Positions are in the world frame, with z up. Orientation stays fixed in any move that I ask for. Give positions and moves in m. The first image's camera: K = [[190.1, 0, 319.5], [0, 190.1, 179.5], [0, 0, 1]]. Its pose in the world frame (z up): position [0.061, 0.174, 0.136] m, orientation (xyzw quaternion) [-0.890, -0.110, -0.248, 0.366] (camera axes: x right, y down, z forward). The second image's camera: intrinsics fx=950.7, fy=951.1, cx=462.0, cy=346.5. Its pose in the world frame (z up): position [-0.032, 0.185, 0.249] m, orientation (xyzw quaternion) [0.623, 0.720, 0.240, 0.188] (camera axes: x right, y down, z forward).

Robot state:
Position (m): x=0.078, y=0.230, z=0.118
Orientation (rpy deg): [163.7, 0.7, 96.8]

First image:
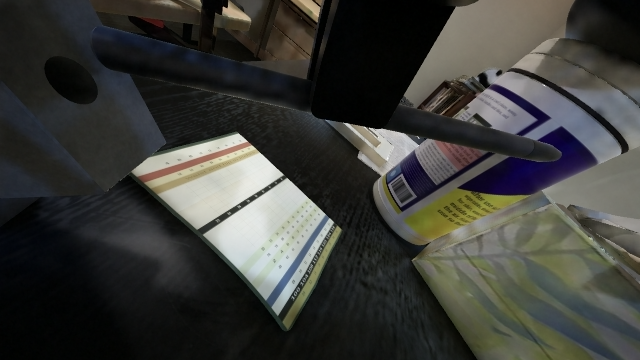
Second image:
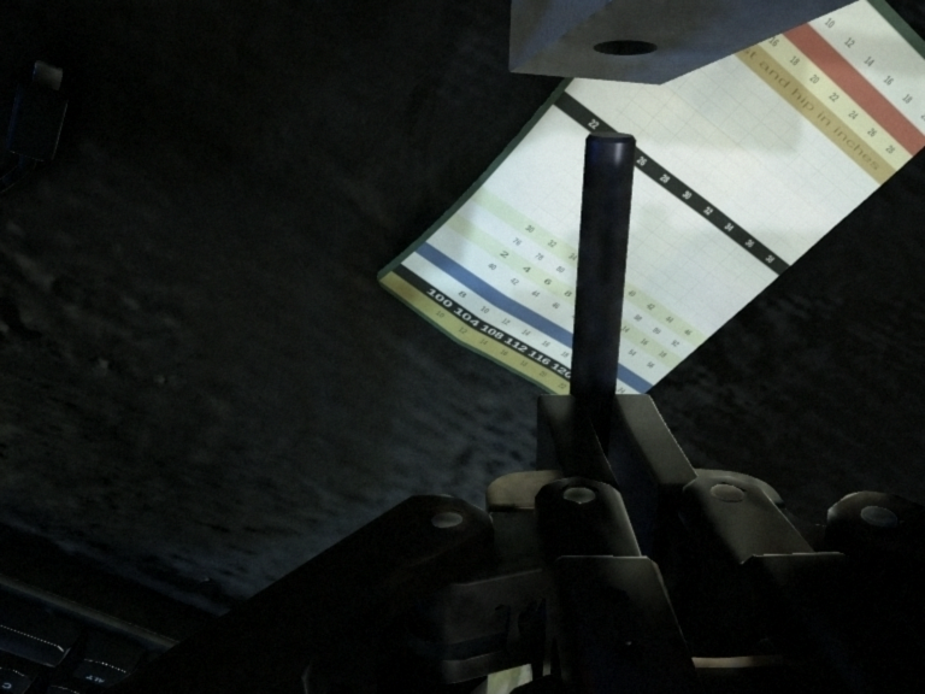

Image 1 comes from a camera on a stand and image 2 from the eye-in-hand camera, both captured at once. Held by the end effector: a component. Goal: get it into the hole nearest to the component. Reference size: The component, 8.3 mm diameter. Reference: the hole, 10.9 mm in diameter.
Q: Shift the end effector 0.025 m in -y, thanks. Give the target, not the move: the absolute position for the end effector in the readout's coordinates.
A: x=0.078, y=0.205, z=0.118
